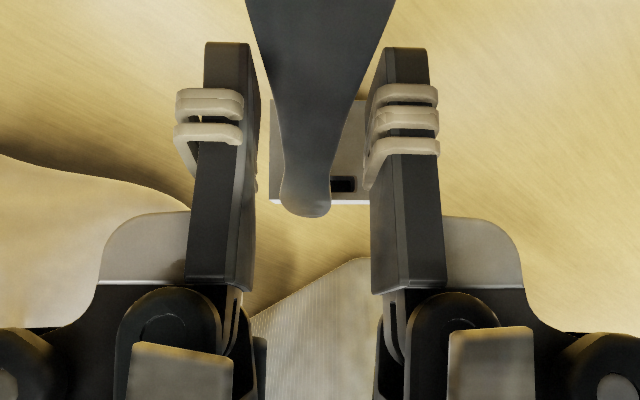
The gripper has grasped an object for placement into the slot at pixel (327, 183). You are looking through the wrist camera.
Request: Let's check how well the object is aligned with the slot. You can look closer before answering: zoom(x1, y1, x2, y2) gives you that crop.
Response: zoom(230, 160, 390, 320)
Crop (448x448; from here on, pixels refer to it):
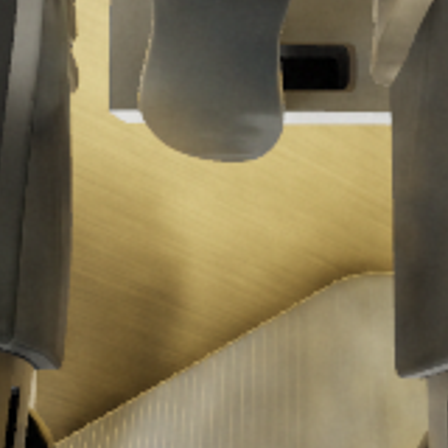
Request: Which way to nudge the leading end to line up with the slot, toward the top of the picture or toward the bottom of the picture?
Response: up
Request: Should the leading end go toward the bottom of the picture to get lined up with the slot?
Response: no
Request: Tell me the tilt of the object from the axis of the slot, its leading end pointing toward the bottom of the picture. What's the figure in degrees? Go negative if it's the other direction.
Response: 11
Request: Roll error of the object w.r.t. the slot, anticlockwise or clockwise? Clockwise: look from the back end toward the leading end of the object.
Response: clockwise
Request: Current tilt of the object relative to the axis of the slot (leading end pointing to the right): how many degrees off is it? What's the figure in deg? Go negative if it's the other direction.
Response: -1
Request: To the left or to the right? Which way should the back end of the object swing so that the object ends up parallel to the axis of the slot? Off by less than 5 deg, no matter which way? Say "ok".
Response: ok
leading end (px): (210, 154)
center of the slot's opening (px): (273, 67)
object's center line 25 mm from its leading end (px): (212, 115)
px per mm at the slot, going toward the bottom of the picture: 6.2
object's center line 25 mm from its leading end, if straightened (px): (208, 150)
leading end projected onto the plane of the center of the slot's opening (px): (210, 154)
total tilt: 11 deg
